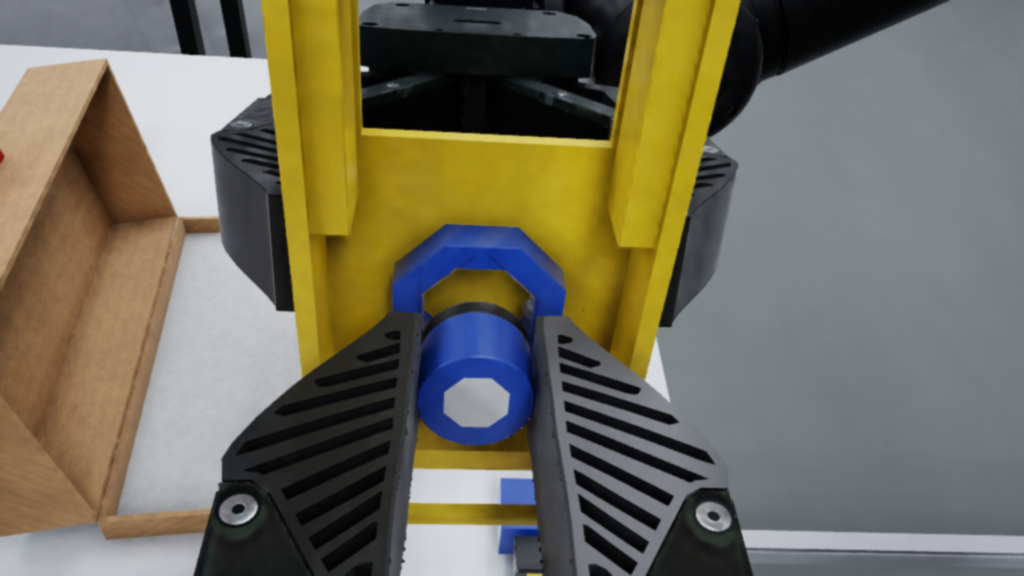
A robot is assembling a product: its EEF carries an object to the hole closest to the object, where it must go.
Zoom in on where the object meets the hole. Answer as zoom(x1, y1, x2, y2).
zoom(330, 210, 550, 430)
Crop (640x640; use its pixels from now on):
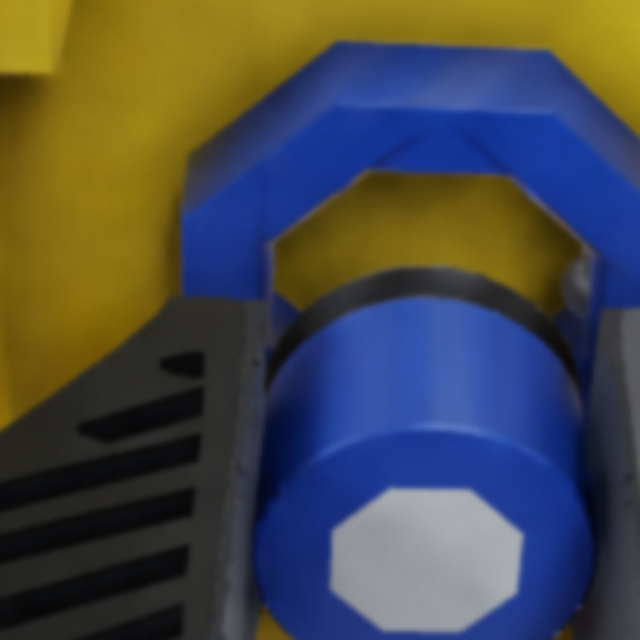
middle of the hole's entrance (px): [429, 311]
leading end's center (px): [421, 376]
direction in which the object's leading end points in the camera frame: [-0.05, -0.55, 0.83]
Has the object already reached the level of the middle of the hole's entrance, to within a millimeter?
no
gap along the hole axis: 6.8 mm
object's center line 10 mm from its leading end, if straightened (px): [423, 475]
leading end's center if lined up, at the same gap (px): [430, 372]
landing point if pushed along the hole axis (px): [419, 314]
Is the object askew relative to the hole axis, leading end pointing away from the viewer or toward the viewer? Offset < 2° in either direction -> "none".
away
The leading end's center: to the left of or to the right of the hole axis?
left
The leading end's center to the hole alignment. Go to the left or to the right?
right
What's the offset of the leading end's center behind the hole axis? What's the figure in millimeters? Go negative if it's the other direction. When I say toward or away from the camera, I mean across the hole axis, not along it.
0.3
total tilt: 4°
